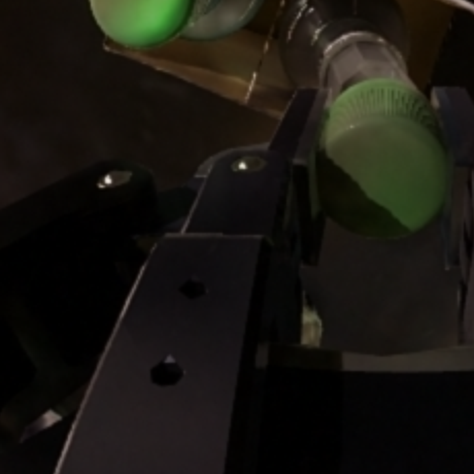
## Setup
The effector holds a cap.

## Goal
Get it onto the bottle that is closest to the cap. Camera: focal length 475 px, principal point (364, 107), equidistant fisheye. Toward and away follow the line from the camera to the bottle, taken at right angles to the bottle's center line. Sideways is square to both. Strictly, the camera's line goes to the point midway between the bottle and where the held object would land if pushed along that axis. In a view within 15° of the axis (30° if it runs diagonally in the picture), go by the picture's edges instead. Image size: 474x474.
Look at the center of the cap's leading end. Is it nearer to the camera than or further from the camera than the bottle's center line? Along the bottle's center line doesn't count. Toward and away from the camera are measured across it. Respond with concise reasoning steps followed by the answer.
Leading end at (382, 133), bottle at (375, 101)
Gap along the axis ≈ 8.8 mm
Pushed straight on, it lands at (375, 119)
Its miss has a component of 15.8 px further from the camera
Scale that way ≈ 4.0 px/mm
Offset = 15.8 / 4.0 = 4.0 mm
Final answer: further
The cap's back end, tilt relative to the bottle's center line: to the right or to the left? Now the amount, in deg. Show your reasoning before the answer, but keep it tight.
Leading end at (382, 133)
20 mm back along its center line: (382, 177)
If it were straight, that would be at (401, 174)
The difference has a component of 18.2 px to the left
At about 5.59 px/mm, that's 18.2 / 5.59 = 3.3 mm
Its back end leans asin(3.3 / 20) = 9° that way, so its leading end points to the right
Final answer: 9 deg left
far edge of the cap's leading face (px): (404, 179)
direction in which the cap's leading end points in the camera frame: [0.03, -0.34, 0.94]
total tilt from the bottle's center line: 10 deg
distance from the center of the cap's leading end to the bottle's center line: 4.3 mm
